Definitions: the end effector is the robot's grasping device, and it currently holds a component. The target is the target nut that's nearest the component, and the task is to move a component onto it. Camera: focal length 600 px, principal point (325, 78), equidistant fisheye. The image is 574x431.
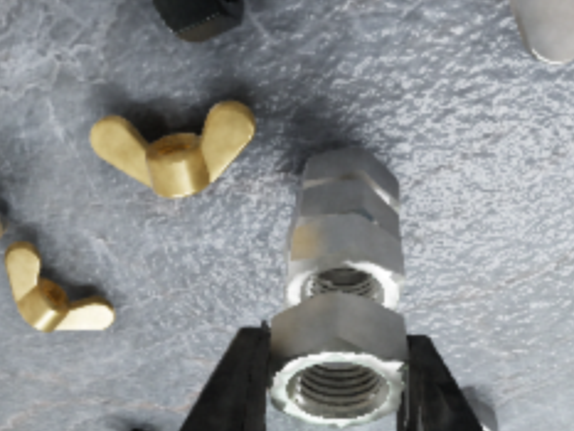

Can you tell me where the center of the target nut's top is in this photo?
(341, 298)

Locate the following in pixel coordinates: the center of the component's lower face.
(338, 337)

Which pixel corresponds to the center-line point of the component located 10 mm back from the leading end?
(337, 379)

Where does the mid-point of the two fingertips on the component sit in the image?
(338, 362)

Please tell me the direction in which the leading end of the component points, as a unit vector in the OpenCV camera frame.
[0.02, -0.40, 0.92]

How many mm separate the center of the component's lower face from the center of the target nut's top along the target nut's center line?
12.4 mm

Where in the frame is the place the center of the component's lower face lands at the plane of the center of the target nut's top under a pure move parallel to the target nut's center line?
(340, 291)

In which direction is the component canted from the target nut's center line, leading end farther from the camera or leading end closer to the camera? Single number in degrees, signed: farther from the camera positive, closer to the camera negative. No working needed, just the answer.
0

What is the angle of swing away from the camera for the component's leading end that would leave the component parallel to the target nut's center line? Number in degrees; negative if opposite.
0

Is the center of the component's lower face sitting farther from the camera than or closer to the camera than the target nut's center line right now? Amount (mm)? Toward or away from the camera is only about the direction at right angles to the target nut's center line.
Closer, 1.8 mm

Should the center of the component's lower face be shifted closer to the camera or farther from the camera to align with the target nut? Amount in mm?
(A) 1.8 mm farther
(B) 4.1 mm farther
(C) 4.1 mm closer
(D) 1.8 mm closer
A

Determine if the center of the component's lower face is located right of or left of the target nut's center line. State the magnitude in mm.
Left, 0.3 mm
